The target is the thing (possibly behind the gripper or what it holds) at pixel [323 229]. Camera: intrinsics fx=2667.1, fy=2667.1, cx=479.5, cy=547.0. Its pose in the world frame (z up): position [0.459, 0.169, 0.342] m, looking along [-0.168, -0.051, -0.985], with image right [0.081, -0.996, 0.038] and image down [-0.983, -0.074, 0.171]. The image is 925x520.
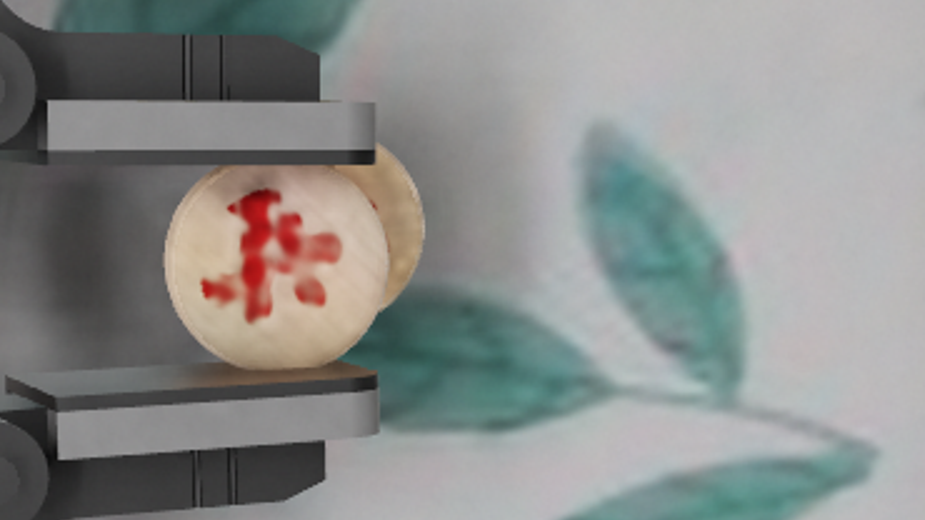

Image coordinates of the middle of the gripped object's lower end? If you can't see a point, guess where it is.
(271, 260)

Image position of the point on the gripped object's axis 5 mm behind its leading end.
(276, 263)

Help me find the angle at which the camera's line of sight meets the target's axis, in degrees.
3

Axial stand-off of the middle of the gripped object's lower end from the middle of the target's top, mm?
Can't tell exactly when looking along the axis: about 3 to 37 mm. A side view would settle it.

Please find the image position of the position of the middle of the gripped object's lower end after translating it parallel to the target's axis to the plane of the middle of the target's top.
(278, 247)

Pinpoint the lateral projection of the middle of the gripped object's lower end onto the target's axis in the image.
(319, 241)

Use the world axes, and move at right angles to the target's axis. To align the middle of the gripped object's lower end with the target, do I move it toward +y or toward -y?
-y

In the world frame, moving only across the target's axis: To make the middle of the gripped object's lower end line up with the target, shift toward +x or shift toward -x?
+x

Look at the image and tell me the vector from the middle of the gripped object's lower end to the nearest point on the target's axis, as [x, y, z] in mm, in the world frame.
[2.6, -5.3, 0.0]

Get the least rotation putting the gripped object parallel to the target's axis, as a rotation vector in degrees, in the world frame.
[-9, -1, 0]

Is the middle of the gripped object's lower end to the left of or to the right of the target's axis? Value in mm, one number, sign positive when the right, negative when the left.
-6

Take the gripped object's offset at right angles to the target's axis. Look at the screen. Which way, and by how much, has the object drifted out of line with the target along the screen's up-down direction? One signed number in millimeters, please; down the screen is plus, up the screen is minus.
+2 mm

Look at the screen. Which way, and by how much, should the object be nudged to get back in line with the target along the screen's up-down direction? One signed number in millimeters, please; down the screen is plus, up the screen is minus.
-2 mm

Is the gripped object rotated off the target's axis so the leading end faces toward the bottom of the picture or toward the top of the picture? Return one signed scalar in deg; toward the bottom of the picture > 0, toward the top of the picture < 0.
0

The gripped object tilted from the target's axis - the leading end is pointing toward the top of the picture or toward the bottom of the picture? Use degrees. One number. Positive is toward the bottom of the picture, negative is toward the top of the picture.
0

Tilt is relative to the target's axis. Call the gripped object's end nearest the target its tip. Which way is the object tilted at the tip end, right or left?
Left

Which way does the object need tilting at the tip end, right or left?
Right
